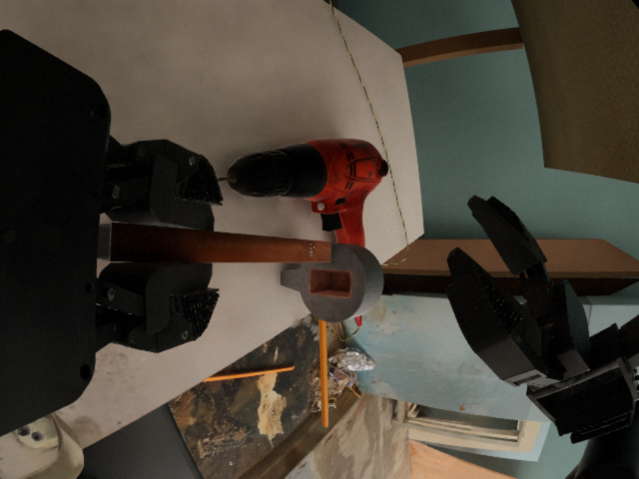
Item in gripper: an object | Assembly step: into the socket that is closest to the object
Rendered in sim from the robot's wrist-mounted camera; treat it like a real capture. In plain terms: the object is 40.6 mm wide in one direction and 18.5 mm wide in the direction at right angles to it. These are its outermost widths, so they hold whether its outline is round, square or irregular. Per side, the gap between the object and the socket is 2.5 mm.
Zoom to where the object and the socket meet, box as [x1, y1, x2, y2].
[110, 120, 370, 380]
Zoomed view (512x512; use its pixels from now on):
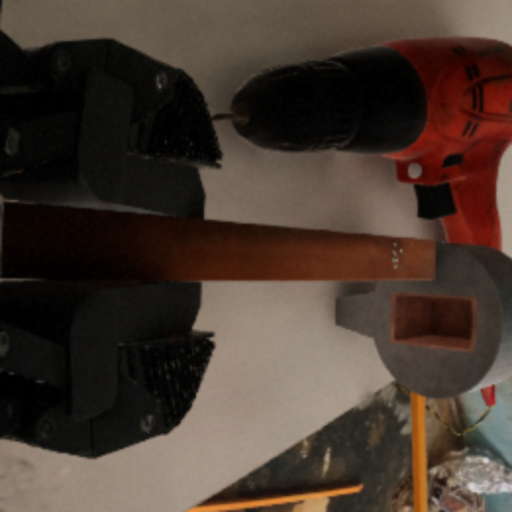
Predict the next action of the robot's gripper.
Swing the object's rear end 3° away from the camera, pivoting on its leading end. Move the object 0.0307 m down in the image and 0.0062 m toward the camera. Then slide it straight in.
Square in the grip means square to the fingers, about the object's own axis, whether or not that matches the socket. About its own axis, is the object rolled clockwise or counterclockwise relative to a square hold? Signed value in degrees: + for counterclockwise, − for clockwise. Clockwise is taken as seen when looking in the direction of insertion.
0
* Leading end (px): (399, 259)
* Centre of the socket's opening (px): (431, 321)
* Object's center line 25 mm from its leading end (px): (368, 257)
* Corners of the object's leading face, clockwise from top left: (366, 239), (435, 239), (434, 280), (365, 276)
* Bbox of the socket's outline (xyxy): [394, 294, 472, 349]
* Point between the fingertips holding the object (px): (190, 249)
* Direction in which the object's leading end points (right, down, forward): [0.54, 0.05, 0.84]
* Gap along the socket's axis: 0.0165 m
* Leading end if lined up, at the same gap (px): (412, 323)
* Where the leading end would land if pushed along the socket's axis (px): (419, 259)
